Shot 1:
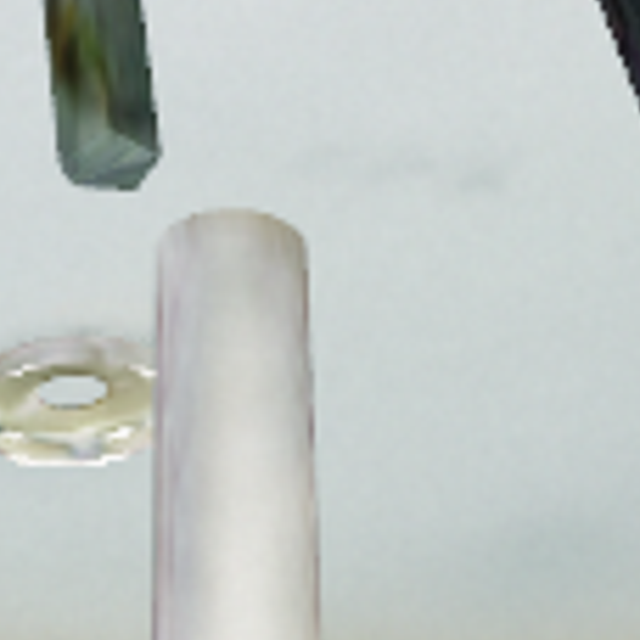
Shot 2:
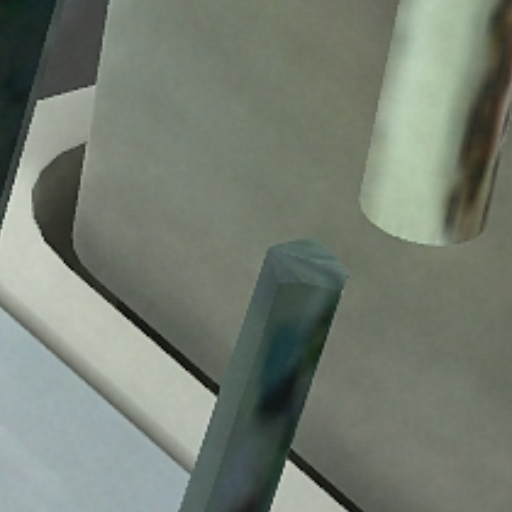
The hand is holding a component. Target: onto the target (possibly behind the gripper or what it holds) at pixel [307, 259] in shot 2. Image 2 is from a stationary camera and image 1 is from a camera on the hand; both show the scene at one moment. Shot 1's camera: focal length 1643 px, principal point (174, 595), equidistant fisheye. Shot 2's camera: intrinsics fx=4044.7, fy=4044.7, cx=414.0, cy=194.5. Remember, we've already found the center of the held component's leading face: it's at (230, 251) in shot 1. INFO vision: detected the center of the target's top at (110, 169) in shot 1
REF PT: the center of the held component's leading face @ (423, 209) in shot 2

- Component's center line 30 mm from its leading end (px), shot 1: (236, 596)
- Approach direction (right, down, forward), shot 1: [-0.08, -0.93, 0.37]
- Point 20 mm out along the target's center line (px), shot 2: (358, 89)
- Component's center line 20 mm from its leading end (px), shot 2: (462, 27)
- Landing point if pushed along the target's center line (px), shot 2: (395, 299)
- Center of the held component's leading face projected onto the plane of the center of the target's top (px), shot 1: (218, 147)
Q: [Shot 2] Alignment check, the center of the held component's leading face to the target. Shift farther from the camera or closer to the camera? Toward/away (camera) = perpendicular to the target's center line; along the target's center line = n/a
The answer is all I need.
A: Farther
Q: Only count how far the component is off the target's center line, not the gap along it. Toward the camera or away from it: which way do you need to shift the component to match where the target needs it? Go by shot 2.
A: Away
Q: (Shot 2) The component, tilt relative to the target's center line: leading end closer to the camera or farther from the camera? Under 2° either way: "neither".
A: neither
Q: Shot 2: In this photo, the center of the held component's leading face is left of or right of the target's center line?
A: Right
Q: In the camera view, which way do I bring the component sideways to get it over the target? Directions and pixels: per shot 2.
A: To the left
